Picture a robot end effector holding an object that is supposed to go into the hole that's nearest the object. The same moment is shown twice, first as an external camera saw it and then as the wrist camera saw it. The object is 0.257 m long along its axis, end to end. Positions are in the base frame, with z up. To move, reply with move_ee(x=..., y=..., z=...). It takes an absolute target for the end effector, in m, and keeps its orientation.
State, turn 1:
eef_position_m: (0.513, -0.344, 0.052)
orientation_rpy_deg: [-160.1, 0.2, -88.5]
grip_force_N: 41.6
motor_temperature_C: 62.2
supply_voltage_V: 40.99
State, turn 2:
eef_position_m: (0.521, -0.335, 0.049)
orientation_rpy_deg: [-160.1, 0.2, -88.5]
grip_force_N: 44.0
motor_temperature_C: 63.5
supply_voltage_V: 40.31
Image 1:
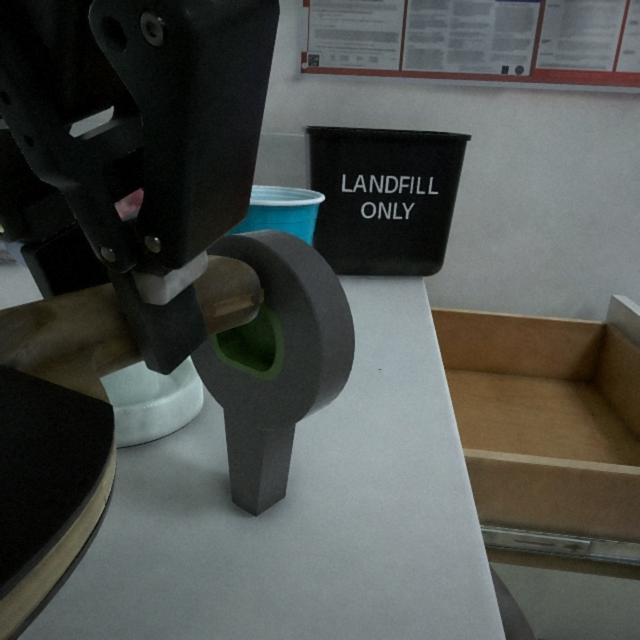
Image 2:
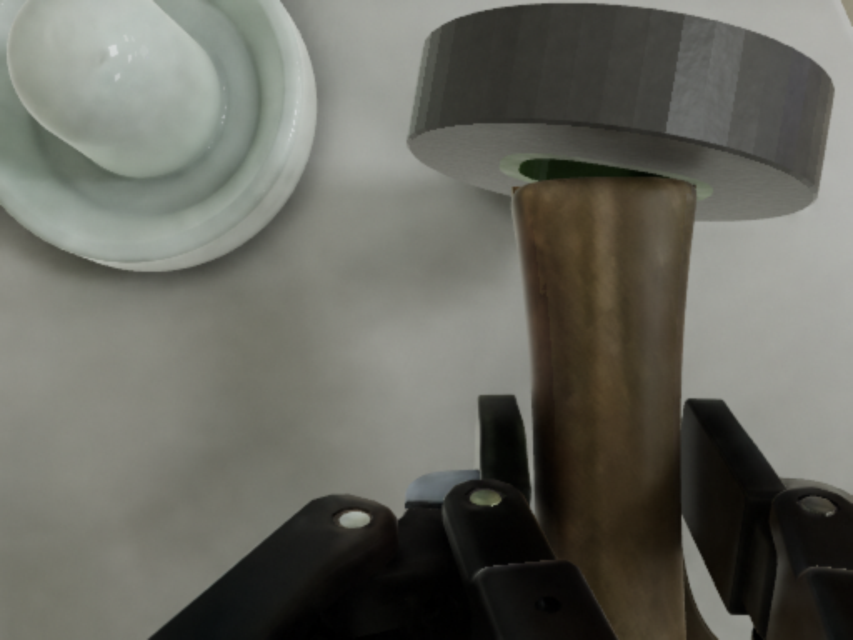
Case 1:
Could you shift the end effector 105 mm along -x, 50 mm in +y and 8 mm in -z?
move_ee(x=0.416, y=-0.285, z=0.041)
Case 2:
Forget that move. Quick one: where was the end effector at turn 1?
(0.513, -0.344, 0.052)
